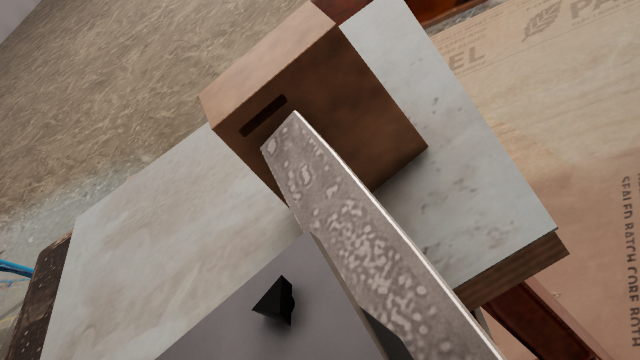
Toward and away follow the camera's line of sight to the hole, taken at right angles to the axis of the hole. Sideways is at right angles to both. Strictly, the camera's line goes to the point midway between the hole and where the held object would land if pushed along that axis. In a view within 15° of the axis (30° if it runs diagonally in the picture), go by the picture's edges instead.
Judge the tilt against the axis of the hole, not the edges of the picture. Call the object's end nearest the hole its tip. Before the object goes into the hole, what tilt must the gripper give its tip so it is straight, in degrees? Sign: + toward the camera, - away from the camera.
-13°
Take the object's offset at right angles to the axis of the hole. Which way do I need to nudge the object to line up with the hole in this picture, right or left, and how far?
Left, 2.4 mm
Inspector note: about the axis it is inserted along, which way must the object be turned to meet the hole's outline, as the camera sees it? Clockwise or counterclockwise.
clockwise
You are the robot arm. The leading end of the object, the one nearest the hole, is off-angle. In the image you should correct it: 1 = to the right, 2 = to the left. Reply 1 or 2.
1
